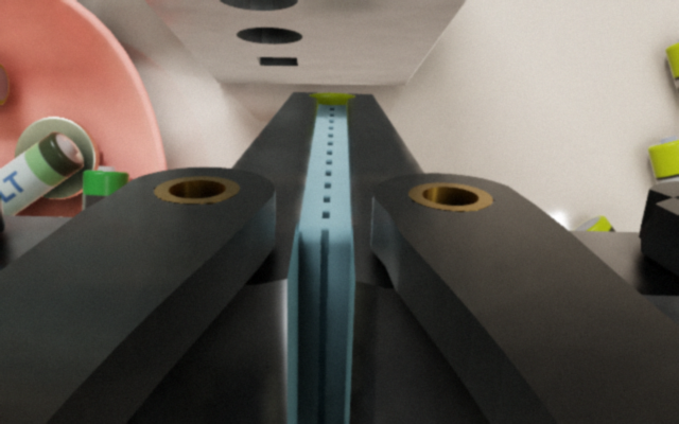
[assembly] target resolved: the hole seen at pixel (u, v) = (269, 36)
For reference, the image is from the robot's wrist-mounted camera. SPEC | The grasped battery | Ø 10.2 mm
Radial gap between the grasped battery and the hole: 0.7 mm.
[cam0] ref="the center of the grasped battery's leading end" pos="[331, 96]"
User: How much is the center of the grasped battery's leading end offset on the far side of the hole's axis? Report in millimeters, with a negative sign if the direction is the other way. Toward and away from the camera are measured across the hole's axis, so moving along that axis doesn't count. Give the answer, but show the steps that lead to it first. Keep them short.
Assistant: Leading end at [331, 96], hole at [269, 36]
Gap along the axis ≈ 11.4 mm
Pushed straight in, it lands at [332, 31]
Its miss has a component of 6.5 px nearer to the camera
Scale that way ≈ 1.46 px/mm
Offset = 6.5 / 1.46 = 4.5 mm
Answer: -4.5
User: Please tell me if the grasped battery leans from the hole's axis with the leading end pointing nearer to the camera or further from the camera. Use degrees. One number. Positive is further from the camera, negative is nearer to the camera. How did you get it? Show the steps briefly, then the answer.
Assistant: Leading end at [331, 96]
10 mm back along its center line: [331, 154]
If it were straight, that would be at [331, 154]
The difference has a component of 0.1 px nearer to the camera
At about 0.49 px/mm, that's 0.1 / 0.49 = 0.2 mm
Its tail end leans asin(0.2 / 10) = 1° that way, so its leading end points further from the camera
Answer: 1
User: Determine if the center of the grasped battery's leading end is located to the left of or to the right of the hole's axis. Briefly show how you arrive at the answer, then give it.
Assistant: Leading end at [331, 96], hole at [269, 36]
Gap along the axis ≈ 11.4 mm
Pushed straight in, it lands at [332, 31]
Its miss has a component of 62.7 px to the right
Scale that way ≈ 5.69 px/mm
Offset = 62.7 / 5.69 = 11.0 mm
Answer: right
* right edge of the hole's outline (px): [302, 36]
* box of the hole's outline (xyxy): [236, 27, 302, 44]
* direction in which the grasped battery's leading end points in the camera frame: [0.01, -1.00, 0.00]
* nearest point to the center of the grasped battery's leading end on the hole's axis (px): [269, 99]
